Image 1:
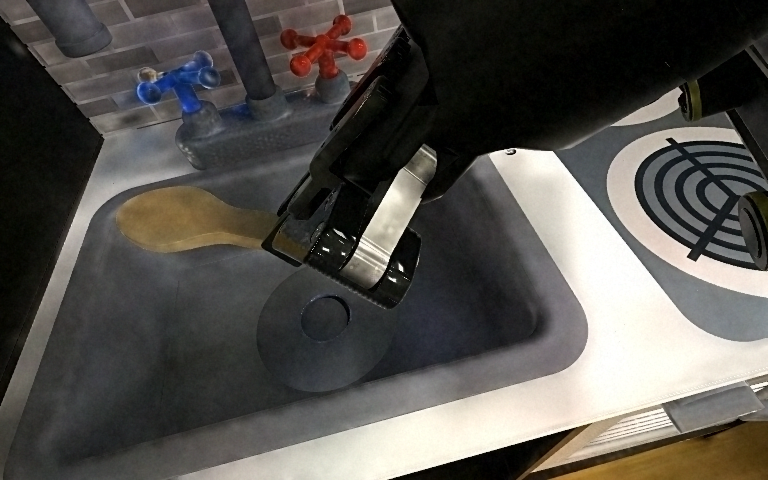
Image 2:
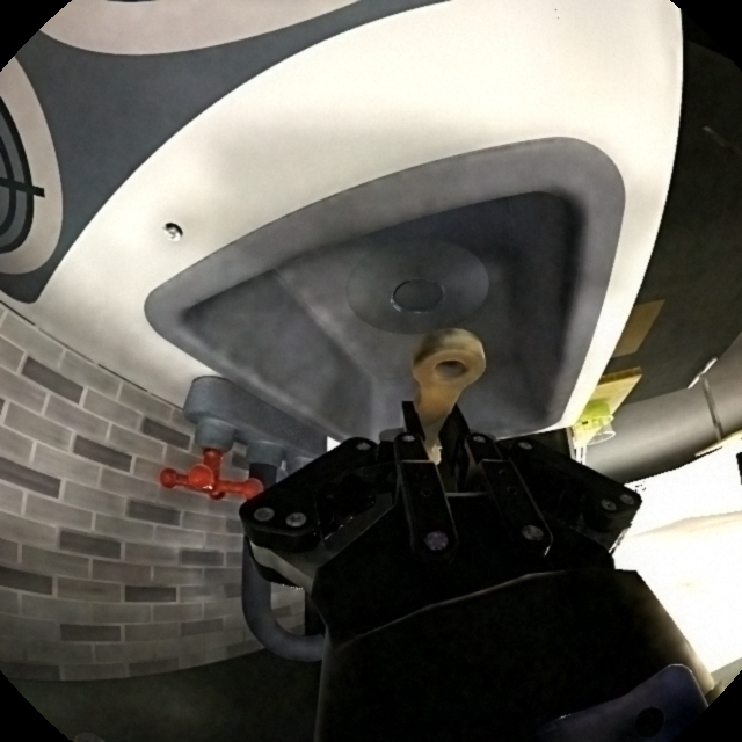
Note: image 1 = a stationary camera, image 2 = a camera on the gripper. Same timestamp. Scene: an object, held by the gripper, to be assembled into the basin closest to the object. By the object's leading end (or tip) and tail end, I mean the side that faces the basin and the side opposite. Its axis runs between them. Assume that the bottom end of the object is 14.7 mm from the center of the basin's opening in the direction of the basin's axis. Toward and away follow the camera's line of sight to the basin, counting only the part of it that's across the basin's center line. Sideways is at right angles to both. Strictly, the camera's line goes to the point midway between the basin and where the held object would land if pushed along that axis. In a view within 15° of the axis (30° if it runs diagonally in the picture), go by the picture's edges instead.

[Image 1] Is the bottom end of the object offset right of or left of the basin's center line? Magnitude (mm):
9 mm left
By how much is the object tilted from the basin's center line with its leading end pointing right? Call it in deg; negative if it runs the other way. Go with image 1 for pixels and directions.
-6.4
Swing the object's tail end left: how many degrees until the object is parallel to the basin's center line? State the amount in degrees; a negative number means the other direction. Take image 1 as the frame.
6.4
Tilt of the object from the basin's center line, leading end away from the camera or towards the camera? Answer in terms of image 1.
Away
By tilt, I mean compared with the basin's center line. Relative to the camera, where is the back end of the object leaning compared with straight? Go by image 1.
Toward the camera
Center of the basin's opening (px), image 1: (290, 255)
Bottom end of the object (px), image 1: (262, 240)
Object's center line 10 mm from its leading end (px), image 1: (257, 228)
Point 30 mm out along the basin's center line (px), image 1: (270, 219)
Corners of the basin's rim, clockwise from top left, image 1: (114, 205), (445, 123), (561, 333), (31, 476)
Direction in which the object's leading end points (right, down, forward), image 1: [0.00, 0.61, 0.79]
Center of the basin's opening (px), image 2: (423, 392)
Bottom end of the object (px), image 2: (426, 423)
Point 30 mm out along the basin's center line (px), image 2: (427, 444)
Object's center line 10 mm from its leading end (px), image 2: (427, 438)
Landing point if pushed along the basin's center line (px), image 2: (424, 399)
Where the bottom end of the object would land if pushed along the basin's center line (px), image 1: (272, 257)
